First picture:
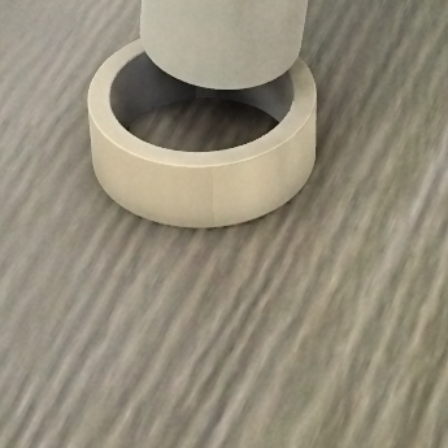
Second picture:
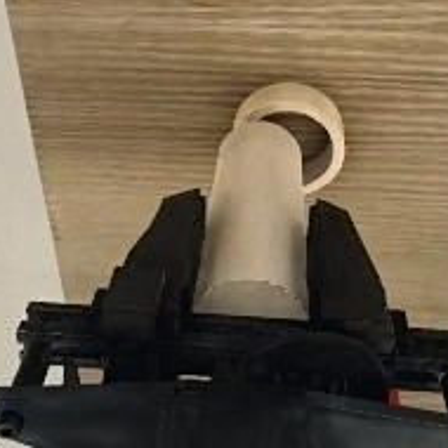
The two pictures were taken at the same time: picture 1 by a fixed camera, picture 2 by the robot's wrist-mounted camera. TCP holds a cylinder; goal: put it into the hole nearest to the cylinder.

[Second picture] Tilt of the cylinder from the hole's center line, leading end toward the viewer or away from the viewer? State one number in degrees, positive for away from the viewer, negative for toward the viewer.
7
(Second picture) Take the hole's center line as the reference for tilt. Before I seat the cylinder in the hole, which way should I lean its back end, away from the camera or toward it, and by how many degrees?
Away from the camera, by 7 degrees.
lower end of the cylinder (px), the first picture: [220, 36]
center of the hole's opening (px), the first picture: [201, 91]
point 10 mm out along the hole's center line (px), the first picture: [199, 46]
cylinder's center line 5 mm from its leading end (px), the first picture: [222, 14]
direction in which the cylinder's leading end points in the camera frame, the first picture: [-0.04, 0.67, 0.74]
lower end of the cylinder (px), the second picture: [259, 158]
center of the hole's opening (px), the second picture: [287, 151]
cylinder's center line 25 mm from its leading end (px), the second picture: [257, 193]
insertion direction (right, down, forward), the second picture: [0.06, -0.50, 0.87]
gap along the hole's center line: 5.4 mm
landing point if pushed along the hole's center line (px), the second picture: [260, 150]
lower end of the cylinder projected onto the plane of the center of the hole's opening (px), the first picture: [220, 60]
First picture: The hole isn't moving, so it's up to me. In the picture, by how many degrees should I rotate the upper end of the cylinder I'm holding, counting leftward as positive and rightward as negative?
6°
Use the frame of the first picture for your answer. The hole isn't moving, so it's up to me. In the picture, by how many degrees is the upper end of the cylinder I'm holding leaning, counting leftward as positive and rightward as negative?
-6°
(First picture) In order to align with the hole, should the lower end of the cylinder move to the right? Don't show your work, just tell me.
no
